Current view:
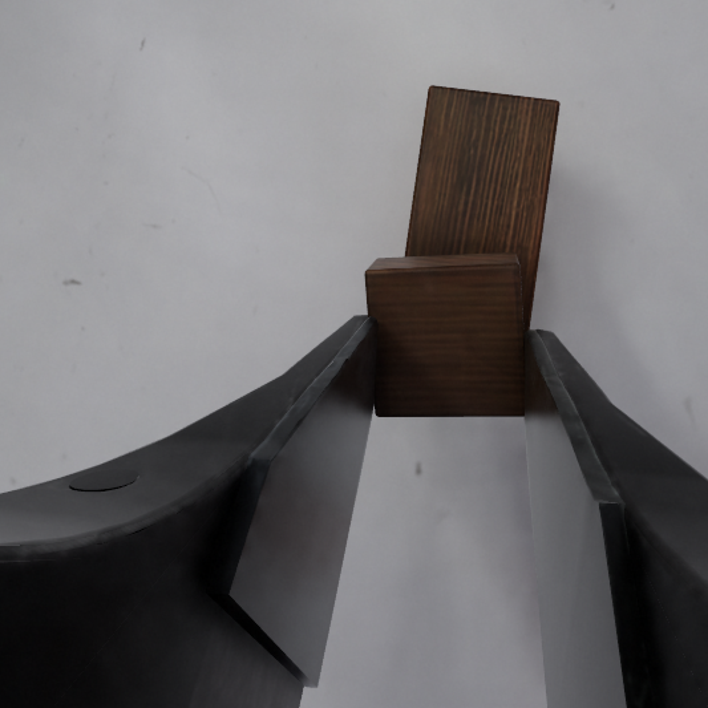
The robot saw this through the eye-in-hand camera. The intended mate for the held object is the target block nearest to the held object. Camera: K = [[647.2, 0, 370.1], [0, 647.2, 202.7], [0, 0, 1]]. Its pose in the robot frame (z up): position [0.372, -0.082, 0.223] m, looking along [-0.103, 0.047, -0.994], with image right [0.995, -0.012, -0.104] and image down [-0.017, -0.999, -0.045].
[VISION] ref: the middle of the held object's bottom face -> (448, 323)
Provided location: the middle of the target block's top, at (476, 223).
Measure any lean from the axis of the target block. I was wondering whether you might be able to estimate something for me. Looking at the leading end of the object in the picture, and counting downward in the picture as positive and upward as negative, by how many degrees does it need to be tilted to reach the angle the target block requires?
+7.7°
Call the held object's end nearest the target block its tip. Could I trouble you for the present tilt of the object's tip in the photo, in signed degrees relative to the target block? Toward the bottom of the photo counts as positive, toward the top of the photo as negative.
-7.7°
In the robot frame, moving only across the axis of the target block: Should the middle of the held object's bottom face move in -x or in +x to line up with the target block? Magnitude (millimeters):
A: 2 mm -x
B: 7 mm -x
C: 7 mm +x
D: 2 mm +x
C
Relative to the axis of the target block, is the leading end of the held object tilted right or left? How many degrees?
right, 3.6 degrees
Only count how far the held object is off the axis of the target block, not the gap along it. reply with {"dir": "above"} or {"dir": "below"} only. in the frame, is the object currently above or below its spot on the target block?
{"dir": "below"}
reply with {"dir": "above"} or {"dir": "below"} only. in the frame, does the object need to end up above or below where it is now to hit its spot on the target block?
{"dir": "above"}
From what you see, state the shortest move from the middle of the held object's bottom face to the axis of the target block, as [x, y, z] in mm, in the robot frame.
[6.6, 21.5, 0.0]
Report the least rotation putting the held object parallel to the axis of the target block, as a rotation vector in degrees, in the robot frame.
[-8, 4, 0]
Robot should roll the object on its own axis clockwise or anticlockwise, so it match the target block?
clockwise
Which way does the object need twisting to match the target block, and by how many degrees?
Clockwise, 11.5°
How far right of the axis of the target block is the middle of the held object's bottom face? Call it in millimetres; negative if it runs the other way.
-6
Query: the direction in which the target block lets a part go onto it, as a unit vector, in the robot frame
[0.00, 0.00, -1.00]
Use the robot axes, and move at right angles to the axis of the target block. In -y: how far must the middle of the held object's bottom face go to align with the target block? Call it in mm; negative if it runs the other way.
-21
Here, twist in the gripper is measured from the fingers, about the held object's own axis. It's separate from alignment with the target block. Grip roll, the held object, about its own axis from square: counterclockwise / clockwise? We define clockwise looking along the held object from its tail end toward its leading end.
counterclockwise
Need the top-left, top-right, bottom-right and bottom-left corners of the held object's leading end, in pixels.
(375, 257), (516, 251), (523, 389), (385, 391)
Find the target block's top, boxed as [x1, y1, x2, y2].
[391, 83, 562, 367]
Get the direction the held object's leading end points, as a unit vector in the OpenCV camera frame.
[0.16, -0.09, 0.98]
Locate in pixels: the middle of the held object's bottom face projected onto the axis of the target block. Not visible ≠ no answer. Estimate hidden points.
(477, 222)
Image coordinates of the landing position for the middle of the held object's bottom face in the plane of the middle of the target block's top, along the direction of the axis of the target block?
(448, 319)
